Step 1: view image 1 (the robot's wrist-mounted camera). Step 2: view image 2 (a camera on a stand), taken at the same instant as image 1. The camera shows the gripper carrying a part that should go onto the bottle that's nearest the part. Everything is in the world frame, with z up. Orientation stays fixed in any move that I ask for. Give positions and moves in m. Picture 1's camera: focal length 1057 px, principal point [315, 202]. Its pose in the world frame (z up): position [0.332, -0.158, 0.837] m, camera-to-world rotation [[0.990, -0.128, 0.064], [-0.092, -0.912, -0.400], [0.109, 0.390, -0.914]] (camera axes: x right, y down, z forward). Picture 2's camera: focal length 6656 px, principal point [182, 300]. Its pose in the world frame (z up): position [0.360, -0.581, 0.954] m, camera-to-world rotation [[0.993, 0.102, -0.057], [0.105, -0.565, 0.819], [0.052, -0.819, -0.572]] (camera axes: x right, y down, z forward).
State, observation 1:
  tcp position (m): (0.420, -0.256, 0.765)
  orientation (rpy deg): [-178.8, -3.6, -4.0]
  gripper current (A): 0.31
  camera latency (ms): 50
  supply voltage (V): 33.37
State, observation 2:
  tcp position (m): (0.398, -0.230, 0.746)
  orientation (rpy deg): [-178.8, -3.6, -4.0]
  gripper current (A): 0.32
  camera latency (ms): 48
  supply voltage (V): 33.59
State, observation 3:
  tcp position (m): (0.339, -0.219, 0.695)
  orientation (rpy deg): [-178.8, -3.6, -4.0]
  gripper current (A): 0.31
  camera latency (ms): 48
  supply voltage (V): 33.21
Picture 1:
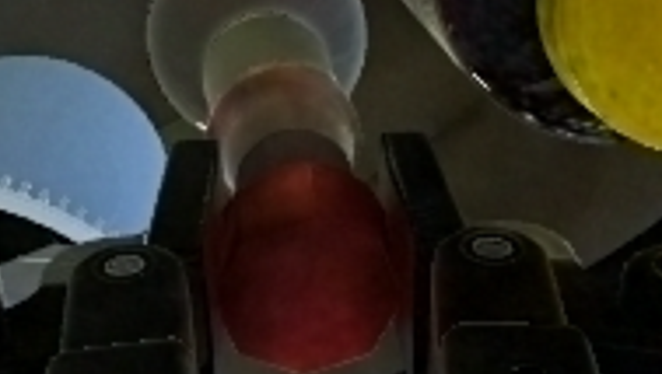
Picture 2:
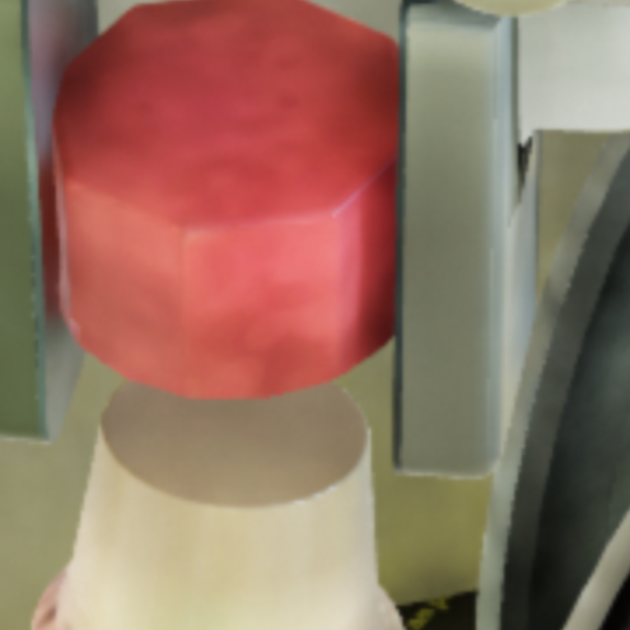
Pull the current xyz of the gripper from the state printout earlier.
(0.339, -0.219, 0.695)

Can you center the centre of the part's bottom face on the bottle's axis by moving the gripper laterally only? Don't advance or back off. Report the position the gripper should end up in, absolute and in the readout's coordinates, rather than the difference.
(0.339, -0.217, 0.695)

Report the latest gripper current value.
0.31 A
